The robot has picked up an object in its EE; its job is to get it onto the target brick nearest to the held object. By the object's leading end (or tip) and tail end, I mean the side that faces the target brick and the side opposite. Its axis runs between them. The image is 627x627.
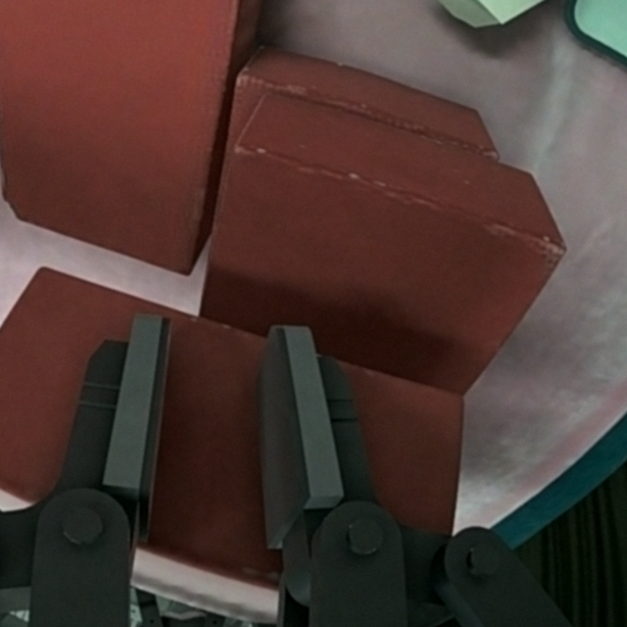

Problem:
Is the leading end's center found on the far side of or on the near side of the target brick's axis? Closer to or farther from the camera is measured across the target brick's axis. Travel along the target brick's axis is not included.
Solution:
Far side

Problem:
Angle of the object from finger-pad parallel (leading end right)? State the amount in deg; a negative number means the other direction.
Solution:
16

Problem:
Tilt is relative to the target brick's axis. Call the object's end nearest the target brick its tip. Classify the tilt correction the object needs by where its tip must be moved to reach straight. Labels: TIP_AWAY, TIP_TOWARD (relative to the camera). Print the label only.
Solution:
TIP_AWAY

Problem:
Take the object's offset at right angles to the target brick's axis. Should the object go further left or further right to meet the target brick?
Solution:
right

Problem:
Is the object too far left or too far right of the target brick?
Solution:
left
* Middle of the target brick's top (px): (307, 413)
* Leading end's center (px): (209, 472)
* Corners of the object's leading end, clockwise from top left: (36, 260), (478, 389), (276, 545), (110, 491)
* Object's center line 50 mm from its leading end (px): (170, 580)
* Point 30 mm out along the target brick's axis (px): (295, 468)
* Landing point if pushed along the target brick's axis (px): (233, 404)
